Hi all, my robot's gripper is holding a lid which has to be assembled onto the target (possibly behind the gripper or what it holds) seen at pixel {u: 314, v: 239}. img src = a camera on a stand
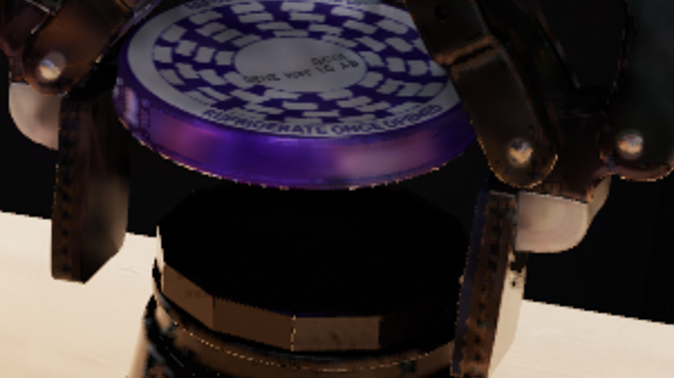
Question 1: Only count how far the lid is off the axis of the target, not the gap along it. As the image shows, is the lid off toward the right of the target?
No
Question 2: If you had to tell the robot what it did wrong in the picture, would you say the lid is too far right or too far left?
I'd say it's too far left.
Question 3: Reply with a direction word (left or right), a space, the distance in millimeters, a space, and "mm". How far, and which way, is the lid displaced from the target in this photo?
left 4.6 mm
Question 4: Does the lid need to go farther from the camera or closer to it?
Farther from the camera, by 3.7 mm.
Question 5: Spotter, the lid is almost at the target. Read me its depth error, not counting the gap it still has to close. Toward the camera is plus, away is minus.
+3.7 mm
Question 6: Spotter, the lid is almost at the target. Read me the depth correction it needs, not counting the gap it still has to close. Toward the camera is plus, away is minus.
-3.7 mm
